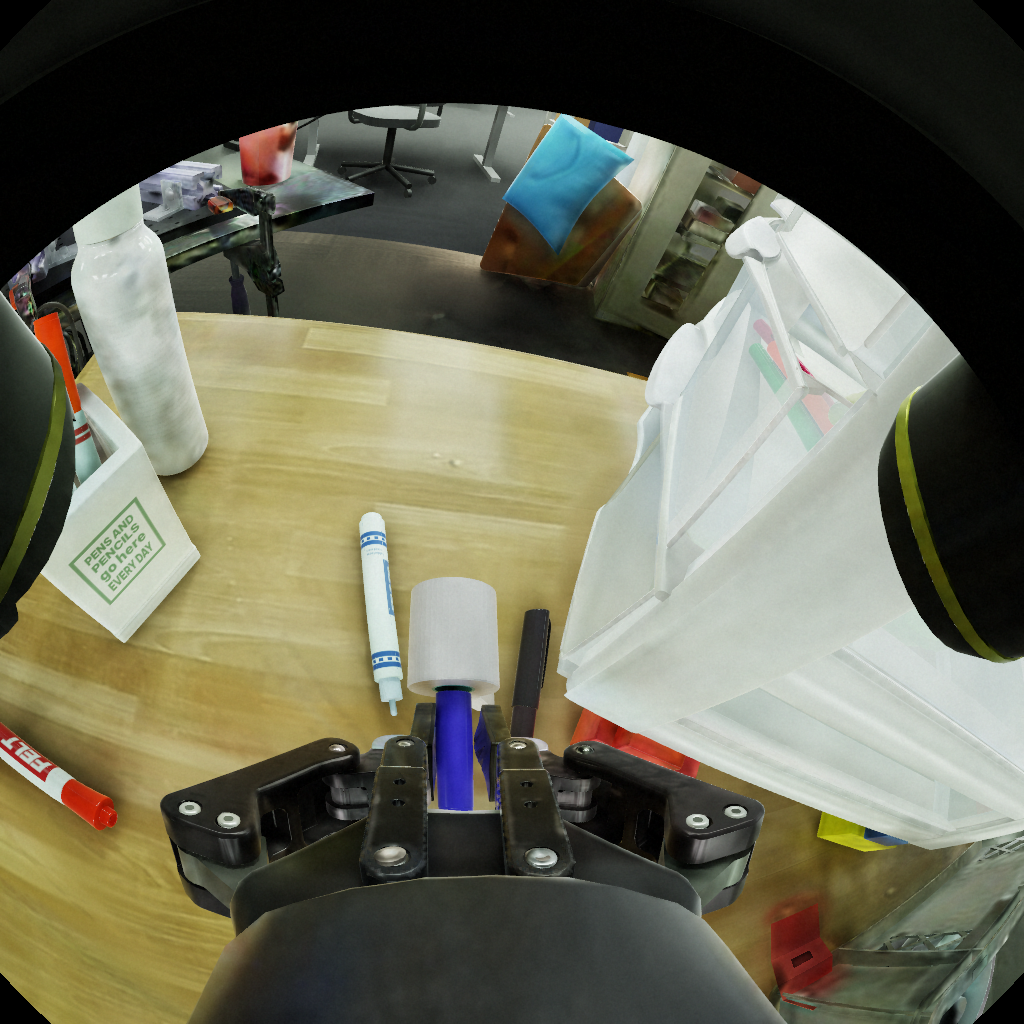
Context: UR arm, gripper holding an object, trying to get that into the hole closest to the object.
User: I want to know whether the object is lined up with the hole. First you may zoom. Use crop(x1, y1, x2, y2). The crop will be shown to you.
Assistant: crop(370, 650, 570, 850)
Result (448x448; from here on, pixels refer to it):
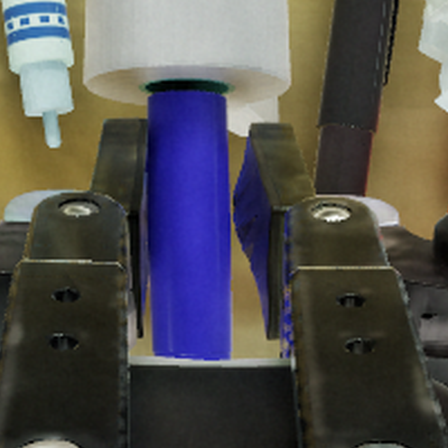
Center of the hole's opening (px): (187, 88)
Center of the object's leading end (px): (187, 98)
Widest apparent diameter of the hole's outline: 84 px
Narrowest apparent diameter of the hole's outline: 17 px
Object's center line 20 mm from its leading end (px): (188, 211)
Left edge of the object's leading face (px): (146, 97)
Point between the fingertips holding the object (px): (189, 171)
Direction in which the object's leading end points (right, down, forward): [-0.05, -0.83, 0.55]
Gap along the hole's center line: 2.4 mm
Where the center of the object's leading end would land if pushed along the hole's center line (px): (186, 84)
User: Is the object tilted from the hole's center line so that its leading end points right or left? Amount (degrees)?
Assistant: 0°
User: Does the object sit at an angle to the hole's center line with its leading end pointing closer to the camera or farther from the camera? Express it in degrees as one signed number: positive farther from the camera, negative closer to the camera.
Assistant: 0
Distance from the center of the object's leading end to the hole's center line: 3.4 mm
